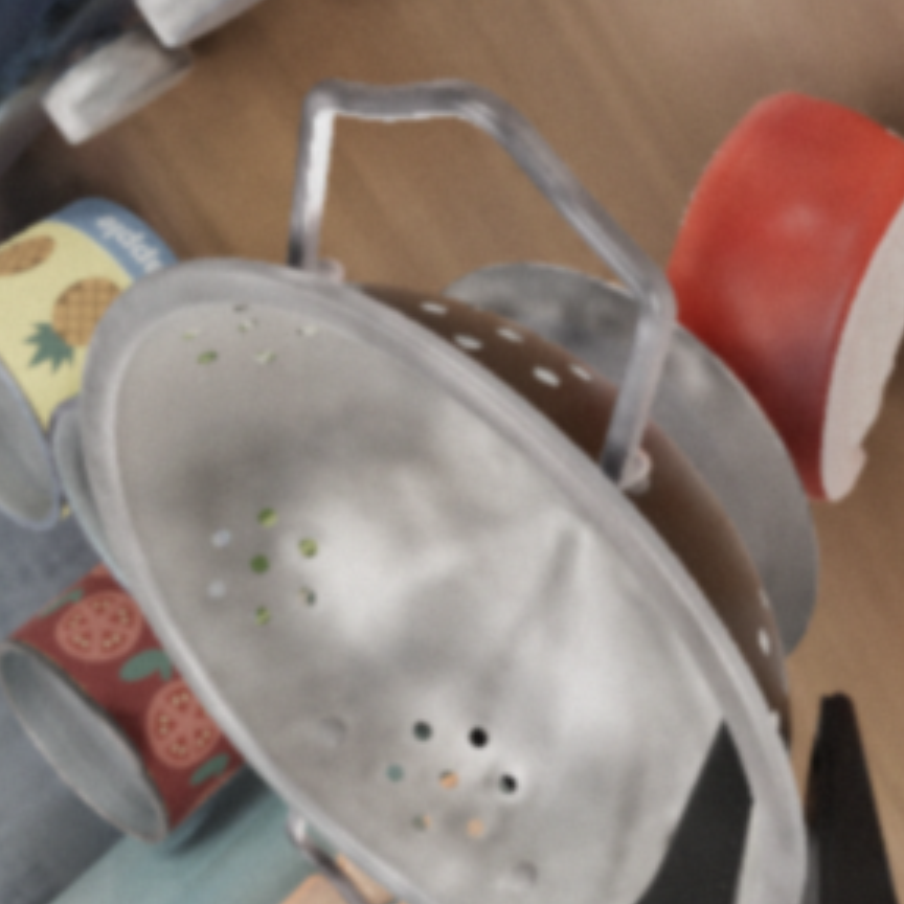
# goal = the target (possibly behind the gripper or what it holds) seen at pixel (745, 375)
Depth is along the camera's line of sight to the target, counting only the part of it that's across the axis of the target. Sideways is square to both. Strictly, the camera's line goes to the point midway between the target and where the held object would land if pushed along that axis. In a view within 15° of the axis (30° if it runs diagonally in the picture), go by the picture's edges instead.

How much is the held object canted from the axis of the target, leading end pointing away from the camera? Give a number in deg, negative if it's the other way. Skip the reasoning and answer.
0.0
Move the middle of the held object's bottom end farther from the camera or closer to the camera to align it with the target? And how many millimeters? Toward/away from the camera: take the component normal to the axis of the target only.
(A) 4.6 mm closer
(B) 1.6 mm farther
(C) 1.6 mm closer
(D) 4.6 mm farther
A
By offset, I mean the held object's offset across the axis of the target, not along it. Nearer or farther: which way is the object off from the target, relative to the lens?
Farther
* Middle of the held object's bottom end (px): (601, 486)
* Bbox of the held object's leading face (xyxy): [410, 261, 822, 683]
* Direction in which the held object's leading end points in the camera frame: [0.59, -0.55, 0.59]
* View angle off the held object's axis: 52.4°
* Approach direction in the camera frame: [0.59, -0.55, 0.59]
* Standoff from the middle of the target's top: 26.0 mm
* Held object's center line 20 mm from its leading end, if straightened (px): (498, 584)
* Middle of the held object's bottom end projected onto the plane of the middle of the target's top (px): (715, 378)
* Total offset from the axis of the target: 5.2 mm
